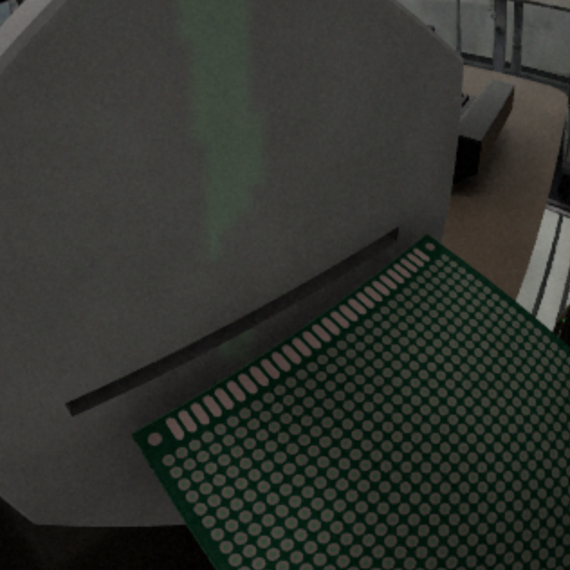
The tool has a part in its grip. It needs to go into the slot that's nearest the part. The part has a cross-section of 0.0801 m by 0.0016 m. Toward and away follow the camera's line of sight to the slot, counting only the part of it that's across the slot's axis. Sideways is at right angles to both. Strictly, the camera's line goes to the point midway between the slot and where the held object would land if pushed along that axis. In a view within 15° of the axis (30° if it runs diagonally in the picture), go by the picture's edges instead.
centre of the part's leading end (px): (309, 324)
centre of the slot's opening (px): (261, 314)
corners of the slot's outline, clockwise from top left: (64, 403), (399, 226), (397, 241), (72, 416)
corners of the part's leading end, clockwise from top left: (130, 432), (426, 233), (424, 238), (132, 436)
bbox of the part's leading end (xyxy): [130, 233, 426, 436]
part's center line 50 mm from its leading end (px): (489, 508)
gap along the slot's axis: 6.7 mm
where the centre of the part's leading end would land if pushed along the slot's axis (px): (288, 305)
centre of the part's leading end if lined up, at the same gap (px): (281, 335)
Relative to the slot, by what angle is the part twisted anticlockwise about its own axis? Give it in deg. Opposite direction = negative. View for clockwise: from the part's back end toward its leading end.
+1
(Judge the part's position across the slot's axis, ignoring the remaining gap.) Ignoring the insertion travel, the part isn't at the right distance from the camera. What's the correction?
Bring it closer to the camera.
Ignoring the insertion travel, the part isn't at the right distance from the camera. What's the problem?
It's too far from the camera.
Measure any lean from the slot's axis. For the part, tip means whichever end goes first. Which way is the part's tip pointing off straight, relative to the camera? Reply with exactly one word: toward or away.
toward
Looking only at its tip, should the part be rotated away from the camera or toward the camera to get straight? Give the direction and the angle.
Away from the camera, 8°
